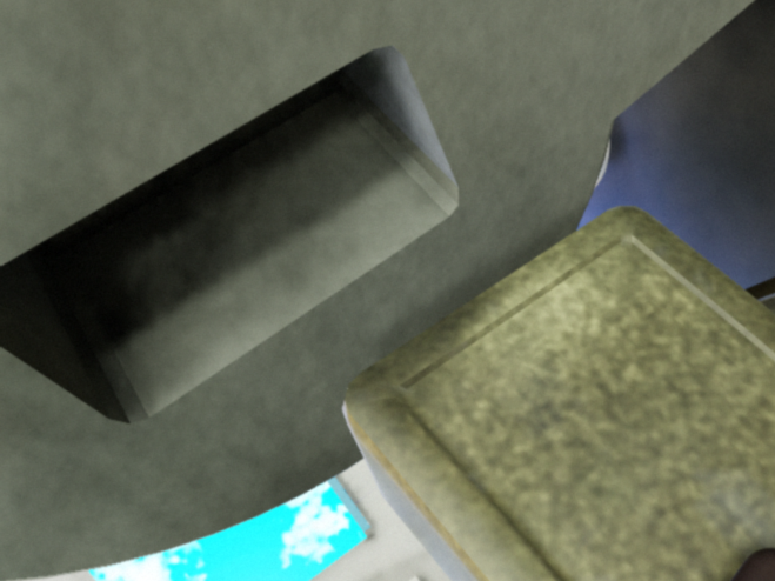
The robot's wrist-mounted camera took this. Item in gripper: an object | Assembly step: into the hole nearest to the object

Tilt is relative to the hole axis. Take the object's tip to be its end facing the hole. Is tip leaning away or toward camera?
toward
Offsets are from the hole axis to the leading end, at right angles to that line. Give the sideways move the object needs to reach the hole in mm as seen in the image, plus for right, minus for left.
-18 mm
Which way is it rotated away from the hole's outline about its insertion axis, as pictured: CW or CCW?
CW
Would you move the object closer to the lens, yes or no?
Yes
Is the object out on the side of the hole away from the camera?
Yes
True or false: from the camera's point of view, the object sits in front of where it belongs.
False
